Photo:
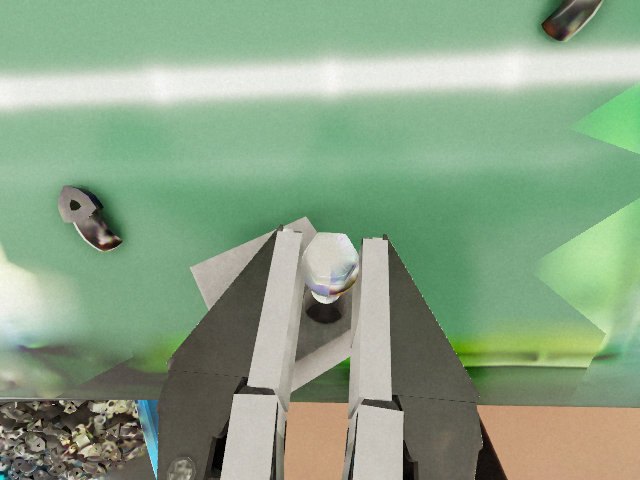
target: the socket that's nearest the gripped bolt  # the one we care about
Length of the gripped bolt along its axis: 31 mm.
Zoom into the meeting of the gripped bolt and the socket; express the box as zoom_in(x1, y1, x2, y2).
zoom_in(210, 180, 390, 360)
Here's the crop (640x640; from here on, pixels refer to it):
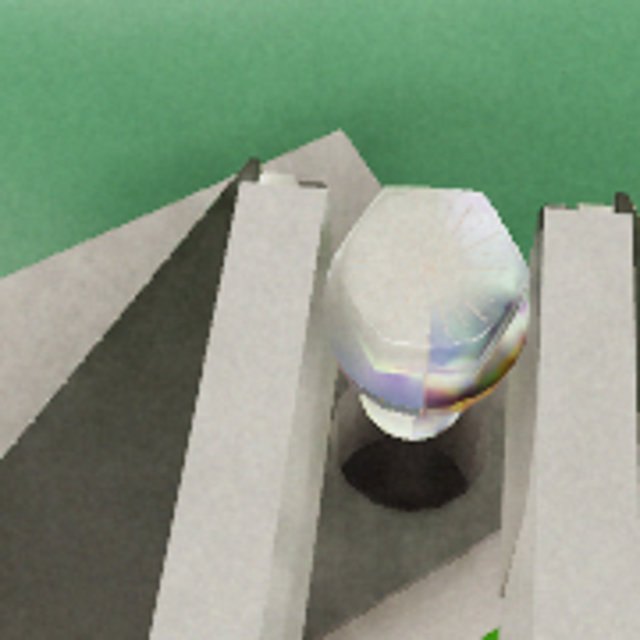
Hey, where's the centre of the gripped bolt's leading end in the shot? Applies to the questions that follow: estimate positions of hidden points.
(413, 388)
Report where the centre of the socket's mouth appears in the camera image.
(410, 434)
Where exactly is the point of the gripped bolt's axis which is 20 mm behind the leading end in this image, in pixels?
(423, 317)
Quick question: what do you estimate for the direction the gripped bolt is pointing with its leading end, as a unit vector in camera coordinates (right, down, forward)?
[-0.02, 0.40, 0.92]
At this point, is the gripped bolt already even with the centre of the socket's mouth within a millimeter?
no
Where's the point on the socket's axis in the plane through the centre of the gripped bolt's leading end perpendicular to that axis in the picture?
(417, 386)
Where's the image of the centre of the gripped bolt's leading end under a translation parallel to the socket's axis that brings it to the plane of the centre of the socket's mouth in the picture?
(406, 435)
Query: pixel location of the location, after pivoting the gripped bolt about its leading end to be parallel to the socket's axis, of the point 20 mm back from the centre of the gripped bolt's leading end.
(429, 274)
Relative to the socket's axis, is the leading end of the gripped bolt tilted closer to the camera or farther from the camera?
farther
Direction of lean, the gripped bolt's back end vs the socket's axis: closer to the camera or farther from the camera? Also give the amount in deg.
10 degrees closer
